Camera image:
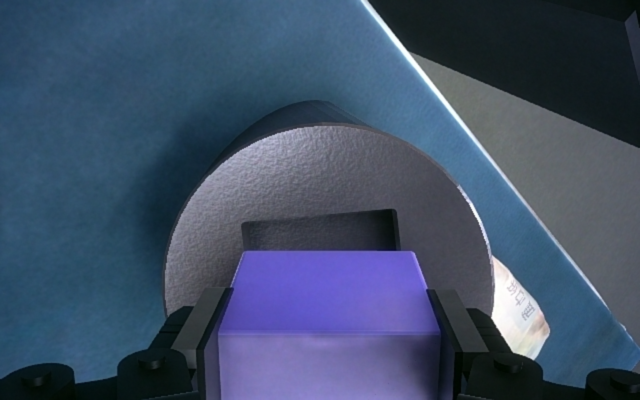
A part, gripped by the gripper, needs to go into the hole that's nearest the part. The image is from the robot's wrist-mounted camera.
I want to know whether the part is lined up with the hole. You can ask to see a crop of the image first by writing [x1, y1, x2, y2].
[180, 70, 510, 400]
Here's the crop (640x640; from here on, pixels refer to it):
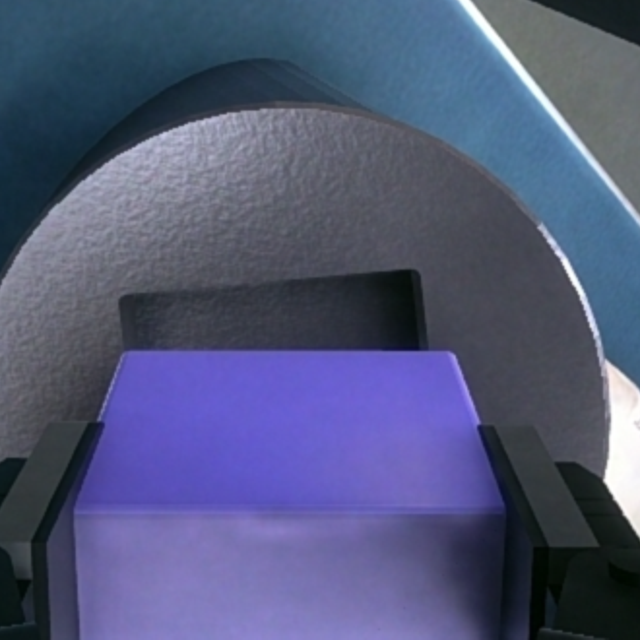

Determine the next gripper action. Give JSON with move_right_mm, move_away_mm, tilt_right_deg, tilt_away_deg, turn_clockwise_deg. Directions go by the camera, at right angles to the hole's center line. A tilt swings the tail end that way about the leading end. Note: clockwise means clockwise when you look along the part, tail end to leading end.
{"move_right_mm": -1.2, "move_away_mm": -5.6, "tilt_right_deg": 0, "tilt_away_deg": -10, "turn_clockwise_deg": -5}

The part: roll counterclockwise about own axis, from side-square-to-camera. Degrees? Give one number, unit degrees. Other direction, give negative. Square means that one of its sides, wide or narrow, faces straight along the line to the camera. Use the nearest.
0
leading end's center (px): (292, 497)
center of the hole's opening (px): (286, 427)
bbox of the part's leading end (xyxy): [121, 346, 461, 636]
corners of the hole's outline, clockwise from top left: (117, 295), (425, 265), (450, 557), (150, 584)
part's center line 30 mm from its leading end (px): (293, 604)
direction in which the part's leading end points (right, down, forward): [0.01, -0.28, 0.96]

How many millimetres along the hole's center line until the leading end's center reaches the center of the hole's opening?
Can't tell exactly from nearly end-on: roughly 18 to 40 mm. A look from the side would settle it.
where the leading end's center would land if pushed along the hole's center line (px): (292, 458)
